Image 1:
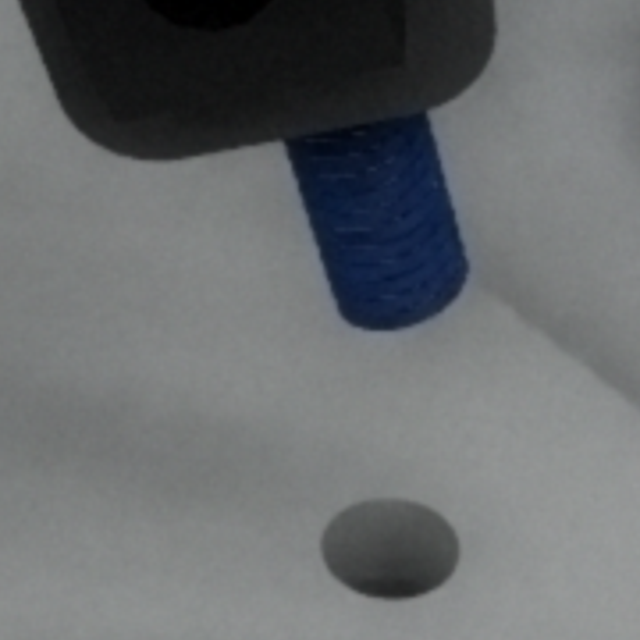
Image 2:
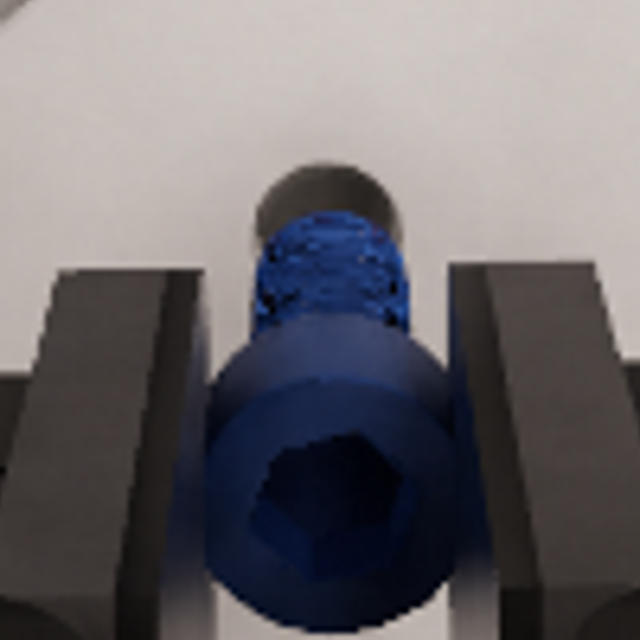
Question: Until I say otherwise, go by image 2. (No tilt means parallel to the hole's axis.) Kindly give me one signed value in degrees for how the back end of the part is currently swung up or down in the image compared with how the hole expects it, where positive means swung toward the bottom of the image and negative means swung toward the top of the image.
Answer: +16°
